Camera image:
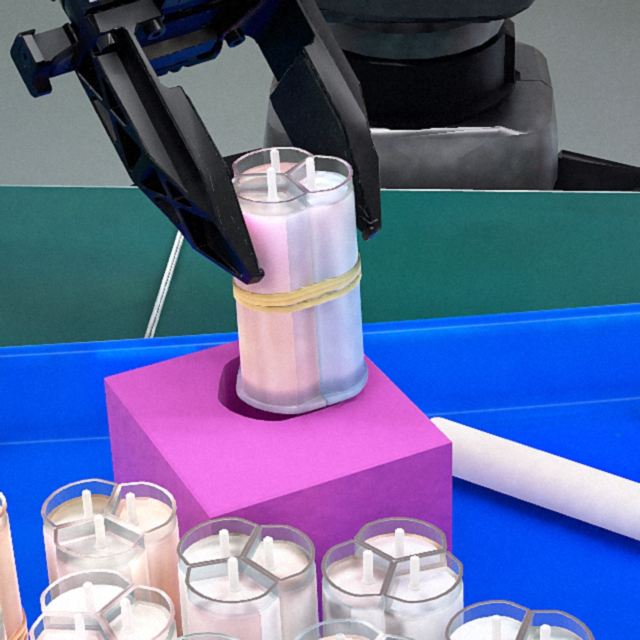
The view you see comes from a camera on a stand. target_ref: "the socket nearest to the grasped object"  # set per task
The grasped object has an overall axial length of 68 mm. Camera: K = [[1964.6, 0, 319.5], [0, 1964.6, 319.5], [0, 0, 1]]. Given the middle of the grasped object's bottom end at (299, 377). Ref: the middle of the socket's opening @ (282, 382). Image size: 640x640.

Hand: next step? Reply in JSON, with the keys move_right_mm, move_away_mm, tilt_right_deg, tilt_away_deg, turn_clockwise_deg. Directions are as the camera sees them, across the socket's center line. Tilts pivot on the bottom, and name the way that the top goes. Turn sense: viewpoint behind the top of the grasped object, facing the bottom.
{"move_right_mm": -5.0, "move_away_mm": -1.0, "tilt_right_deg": 1, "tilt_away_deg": -1, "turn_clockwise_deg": 0}
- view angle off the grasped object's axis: 58.4°
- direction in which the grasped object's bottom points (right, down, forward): [0.05, 0.86, 0.50]
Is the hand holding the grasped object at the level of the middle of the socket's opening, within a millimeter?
yes
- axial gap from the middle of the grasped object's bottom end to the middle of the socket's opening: 0.8 mm
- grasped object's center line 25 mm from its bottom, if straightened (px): (296, 301)
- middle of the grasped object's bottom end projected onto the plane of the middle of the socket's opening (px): (299, 379)
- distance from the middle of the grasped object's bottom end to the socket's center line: 5.1 mm
